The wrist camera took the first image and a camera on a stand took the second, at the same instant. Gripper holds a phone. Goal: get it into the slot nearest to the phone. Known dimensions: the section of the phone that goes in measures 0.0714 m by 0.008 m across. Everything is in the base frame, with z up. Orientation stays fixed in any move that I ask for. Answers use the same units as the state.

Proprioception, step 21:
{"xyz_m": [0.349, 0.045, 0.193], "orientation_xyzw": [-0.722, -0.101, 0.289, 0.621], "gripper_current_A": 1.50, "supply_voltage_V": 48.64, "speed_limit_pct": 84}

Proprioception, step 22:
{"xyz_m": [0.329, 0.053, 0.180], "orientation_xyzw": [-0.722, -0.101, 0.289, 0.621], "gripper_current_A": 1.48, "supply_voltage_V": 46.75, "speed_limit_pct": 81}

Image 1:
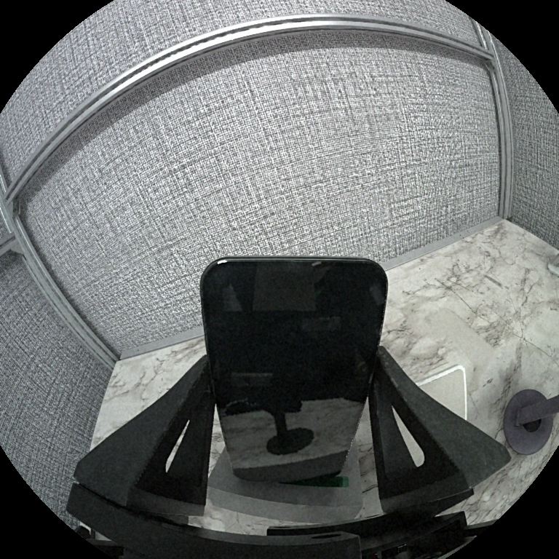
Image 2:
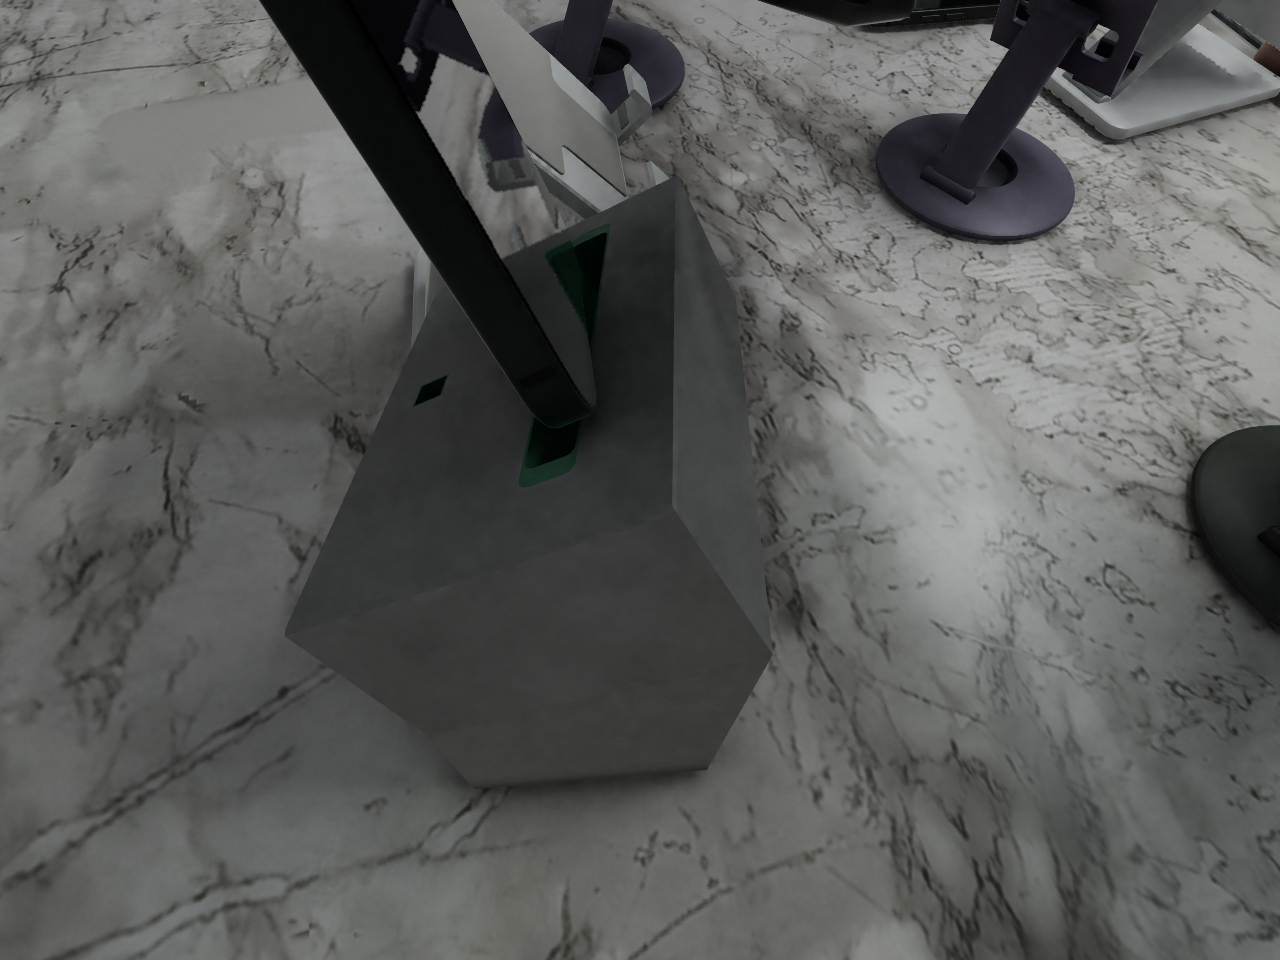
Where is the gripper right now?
[0.329, 0.053, 0.180]
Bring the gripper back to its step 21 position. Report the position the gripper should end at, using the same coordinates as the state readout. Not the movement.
[0.349, 0.045, 0.193]
